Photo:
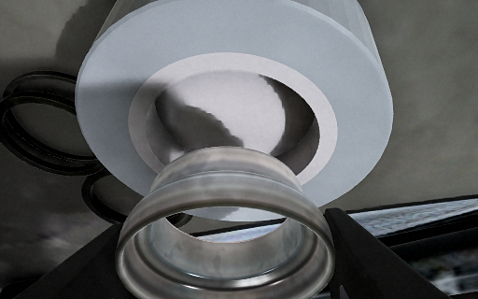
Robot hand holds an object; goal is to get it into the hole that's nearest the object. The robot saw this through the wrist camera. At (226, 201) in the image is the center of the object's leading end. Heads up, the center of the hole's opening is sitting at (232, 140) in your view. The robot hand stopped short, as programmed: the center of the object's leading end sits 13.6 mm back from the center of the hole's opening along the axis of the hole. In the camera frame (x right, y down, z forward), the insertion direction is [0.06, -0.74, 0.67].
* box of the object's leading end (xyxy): [150, 144, 302, 244]
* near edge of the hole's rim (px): (238, 70)
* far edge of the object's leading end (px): (223, 244)
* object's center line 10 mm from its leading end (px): (226, 239)
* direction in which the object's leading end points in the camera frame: [-0.02, -0.67, 0.74]
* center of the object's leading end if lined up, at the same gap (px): (227, 187)
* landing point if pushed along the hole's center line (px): (231, 155)
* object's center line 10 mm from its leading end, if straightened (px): (223, 241)
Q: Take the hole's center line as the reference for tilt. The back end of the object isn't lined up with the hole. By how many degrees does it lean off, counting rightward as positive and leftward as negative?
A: +4°
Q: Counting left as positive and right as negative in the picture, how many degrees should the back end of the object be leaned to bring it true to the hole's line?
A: 4°
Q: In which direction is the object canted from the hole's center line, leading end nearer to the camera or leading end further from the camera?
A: further
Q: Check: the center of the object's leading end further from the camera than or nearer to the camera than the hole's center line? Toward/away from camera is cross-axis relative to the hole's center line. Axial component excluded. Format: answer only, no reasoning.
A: further
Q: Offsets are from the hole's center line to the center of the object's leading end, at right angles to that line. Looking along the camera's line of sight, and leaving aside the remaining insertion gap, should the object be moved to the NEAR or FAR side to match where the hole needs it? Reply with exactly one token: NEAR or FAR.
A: NEAR
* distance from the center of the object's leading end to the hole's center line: 5.3 mm
